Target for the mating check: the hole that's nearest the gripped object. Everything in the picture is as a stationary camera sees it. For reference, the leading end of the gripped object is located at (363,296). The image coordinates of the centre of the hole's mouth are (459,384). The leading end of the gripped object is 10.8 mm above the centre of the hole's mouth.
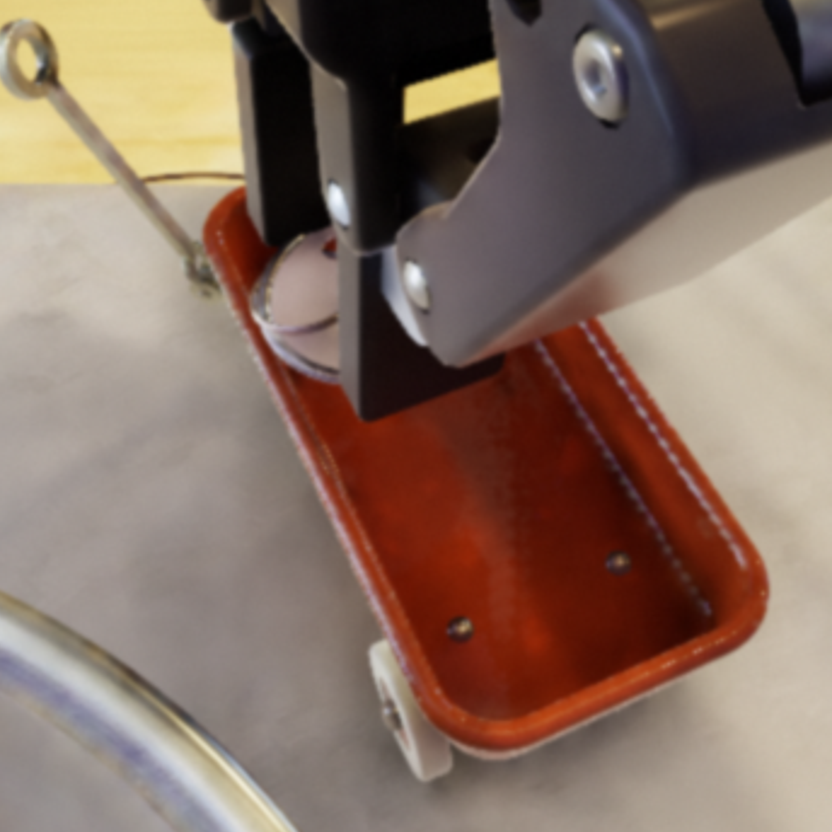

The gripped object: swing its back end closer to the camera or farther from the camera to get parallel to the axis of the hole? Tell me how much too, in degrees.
farther, 2°
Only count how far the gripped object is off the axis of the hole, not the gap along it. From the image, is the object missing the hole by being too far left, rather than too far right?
Yes
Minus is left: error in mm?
-14 mm
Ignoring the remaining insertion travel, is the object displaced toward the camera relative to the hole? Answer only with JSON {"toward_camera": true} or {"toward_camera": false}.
{"toward_camera": false}
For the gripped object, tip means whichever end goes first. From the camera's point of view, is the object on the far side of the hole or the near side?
The far side
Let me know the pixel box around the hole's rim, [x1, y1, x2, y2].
[206, 126, 774, 744]
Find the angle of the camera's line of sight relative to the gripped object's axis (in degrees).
37°
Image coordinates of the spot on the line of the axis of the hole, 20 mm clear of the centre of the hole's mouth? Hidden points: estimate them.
(462,299)
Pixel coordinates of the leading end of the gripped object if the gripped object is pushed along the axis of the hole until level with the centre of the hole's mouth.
(365,341)
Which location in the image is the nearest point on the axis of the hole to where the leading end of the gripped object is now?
(460,340)
